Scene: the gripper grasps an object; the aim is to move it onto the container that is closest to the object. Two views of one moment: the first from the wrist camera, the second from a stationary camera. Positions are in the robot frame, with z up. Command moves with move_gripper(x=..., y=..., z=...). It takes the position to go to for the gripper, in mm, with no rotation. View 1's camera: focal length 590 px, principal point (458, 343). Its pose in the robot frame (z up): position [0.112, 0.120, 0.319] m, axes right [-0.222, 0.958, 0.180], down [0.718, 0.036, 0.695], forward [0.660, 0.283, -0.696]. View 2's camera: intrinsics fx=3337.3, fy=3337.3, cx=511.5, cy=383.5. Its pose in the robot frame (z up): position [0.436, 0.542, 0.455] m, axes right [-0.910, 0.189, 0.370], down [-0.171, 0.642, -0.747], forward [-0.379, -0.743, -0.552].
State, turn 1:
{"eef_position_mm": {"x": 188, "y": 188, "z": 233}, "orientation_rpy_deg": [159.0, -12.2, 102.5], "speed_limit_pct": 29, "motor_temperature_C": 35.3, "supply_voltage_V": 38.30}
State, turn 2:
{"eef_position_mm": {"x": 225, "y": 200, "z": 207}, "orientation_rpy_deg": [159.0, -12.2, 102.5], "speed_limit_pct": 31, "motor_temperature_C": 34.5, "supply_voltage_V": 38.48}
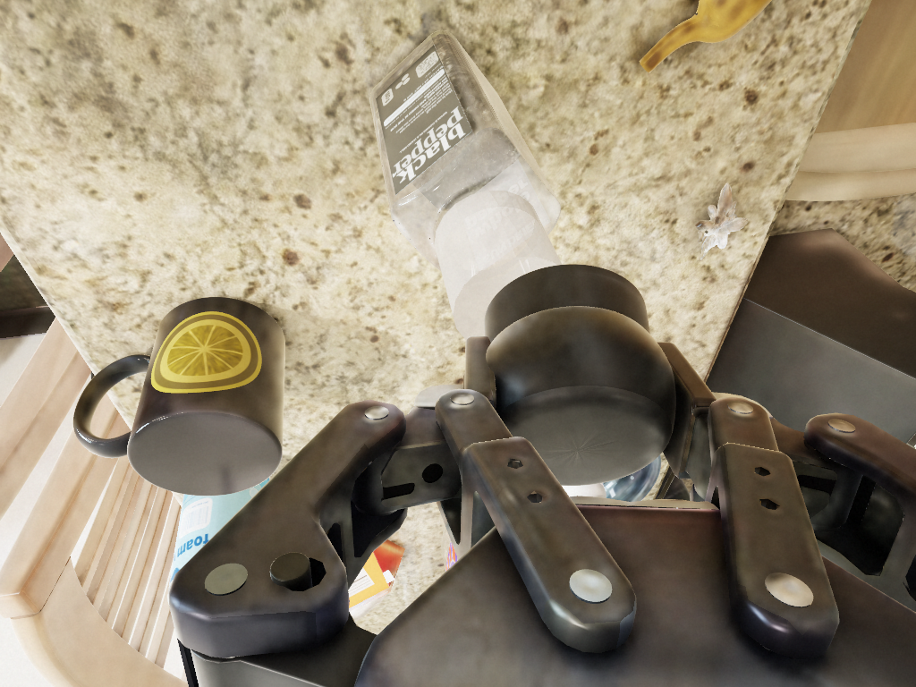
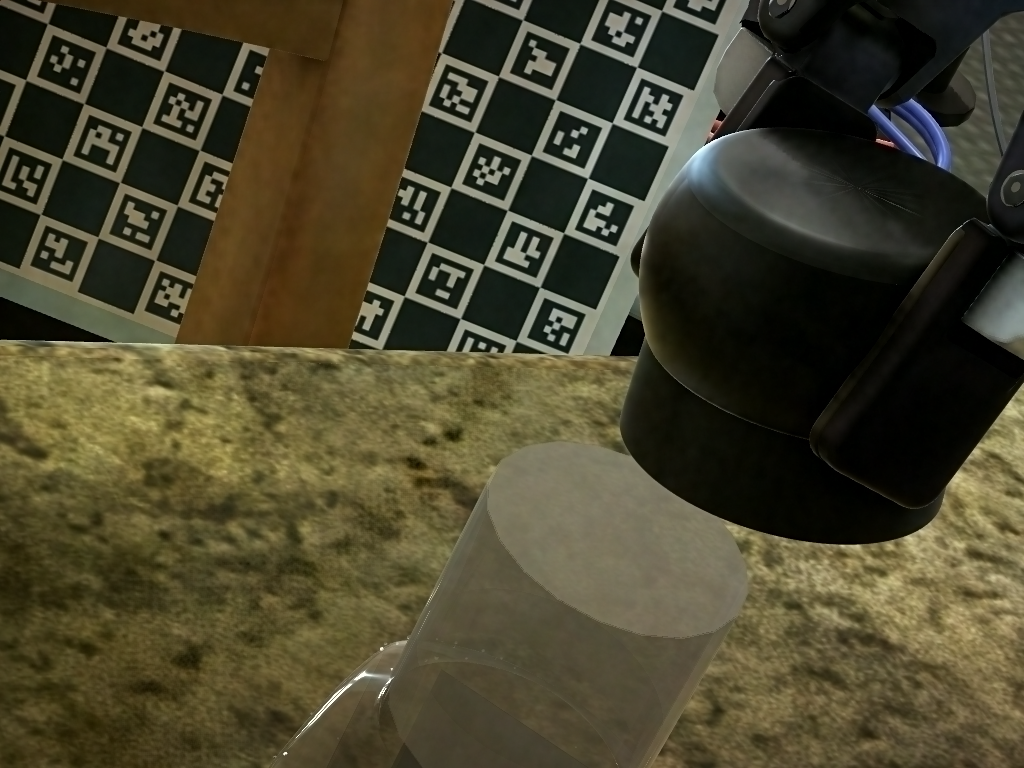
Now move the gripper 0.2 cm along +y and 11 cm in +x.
move_gripper(x=335, y=202, z=207)

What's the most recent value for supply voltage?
38.48 V
